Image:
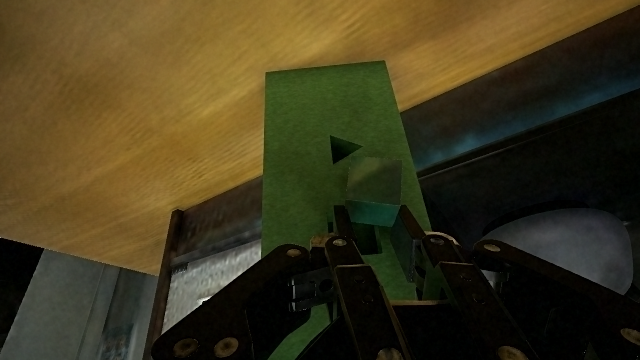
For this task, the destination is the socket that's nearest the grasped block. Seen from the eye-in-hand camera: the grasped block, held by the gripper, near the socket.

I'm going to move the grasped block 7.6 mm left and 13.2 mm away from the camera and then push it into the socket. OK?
Not yet. That move goes the wrong way. Roll the grasped block 13.4° counterclockwise, as seen from its back end. Shift the grasped block 7.6 mm left and 13.2 mm towards the camera. Then slide it straight in.
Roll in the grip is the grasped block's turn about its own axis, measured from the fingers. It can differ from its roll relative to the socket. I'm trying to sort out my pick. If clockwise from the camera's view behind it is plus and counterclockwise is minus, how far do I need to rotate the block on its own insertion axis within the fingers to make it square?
-10.1°
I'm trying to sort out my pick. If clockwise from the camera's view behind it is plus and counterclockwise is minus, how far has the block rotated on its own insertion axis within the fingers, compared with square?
10.1°
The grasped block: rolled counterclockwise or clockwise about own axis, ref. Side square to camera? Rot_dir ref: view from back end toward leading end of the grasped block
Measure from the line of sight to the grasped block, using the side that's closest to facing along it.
counterclockwise
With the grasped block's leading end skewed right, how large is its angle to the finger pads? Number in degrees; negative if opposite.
4.0
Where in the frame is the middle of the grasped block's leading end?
[370, 202]
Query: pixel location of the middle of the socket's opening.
[353, 231]
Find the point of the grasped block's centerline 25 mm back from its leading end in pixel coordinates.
[374, 179]
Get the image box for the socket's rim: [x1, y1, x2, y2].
[326, 206, 382, 258]
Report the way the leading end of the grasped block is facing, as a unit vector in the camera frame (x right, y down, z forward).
[0.05, 0.51, 0.86]
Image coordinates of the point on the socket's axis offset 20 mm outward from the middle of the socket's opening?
[354, 215]
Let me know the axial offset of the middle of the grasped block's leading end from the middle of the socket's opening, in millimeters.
11.0 mm
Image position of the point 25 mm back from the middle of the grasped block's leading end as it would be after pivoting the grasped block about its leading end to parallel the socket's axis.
[374, 178]
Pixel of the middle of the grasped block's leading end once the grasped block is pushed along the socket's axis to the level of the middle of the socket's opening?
[369, 211]
